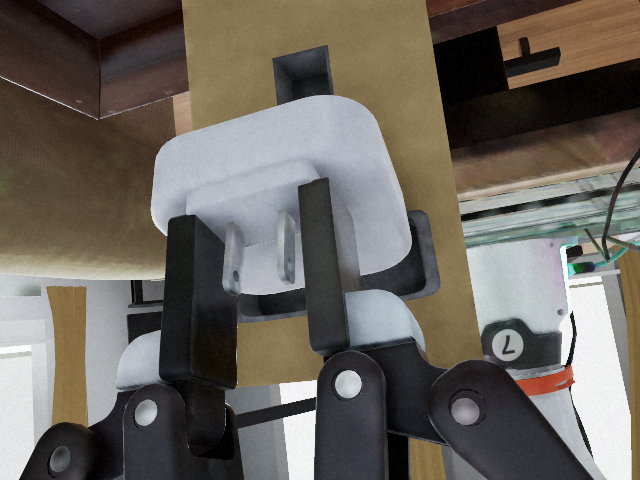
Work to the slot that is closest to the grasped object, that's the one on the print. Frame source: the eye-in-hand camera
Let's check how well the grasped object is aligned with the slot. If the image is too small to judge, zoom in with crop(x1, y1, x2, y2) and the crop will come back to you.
crop(100, 60, 490, 450)
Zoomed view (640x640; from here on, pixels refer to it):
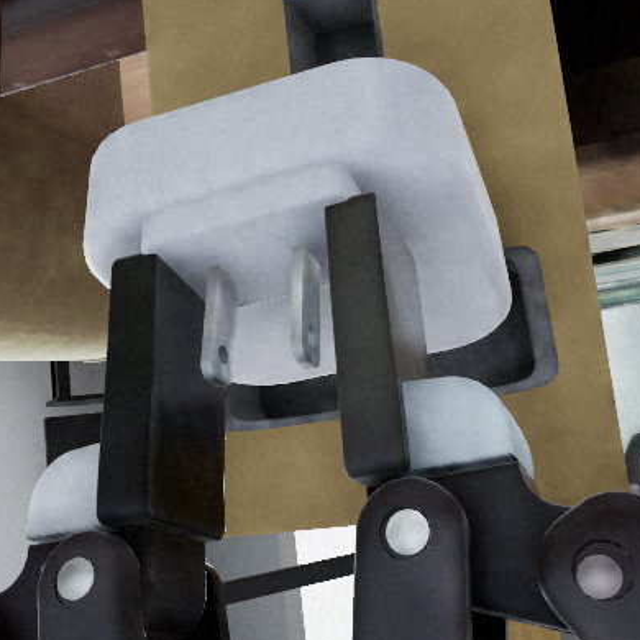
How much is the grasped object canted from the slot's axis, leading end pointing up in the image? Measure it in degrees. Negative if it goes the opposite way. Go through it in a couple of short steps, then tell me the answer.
Leading end at x=365, y=321
50 mm back along its center line: x=257, y=182
If it were straight, that would be at x=275, y=288
The difference has a component of 111.2 px up in the image
At about 6.86 px/mm, that's 111.2 / 6.86 = 16.2 mm
Its rear end leans asin(16.2 / 50) = 19° that way, so its leading end points down in the image
So: -19
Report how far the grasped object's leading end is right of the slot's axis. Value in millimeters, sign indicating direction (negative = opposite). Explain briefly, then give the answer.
Leading end at x=365, y=321, slot at x=370, y=342
Gap along the axis ≈ 9.9 mm
Pushed straight in, it lands at x=377, y=325
Its miss has a component of 6.9 px right
Scale that way ≈ 4.68 px/mm
Offset = 6.9 / 4.68 = 1.5 mm
So: 1.5
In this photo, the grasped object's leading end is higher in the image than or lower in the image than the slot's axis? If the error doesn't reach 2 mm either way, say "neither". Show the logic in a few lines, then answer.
Leading end at x=365, y=321, slot at x=370, y=342
Gap along the axis ≈ 9.9 mm
Pushed straight in, it lands at x=377, y=325
Its miss has a component of 16.7 px up in the image
Scale that way ≈ 4.8 px/mm
Offset = 16.7 / 4.8 = 3.5 mm
So: Higher
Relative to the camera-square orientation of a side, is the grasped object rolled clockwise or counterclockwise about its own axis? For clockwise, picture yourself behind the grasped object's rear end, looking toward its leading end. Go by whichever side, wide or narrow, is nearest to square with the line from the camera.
Clockwise
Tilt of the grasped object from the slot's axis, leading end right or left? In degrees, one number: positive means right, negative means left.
5
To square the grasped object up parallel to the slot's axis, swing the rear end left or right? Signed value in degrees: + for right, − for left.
5
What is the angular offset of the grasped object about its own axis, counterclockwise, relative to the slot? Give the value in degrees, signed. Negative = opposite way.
2
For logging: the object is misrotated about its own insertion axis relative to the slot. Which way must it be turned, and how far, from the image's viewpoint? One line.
clockwise 2 degrees
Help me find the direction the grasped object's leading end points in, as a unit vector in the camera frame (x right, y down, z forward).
[0.32, 0.43, 0.84]
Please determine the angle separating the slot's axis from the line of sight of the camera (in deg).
15°
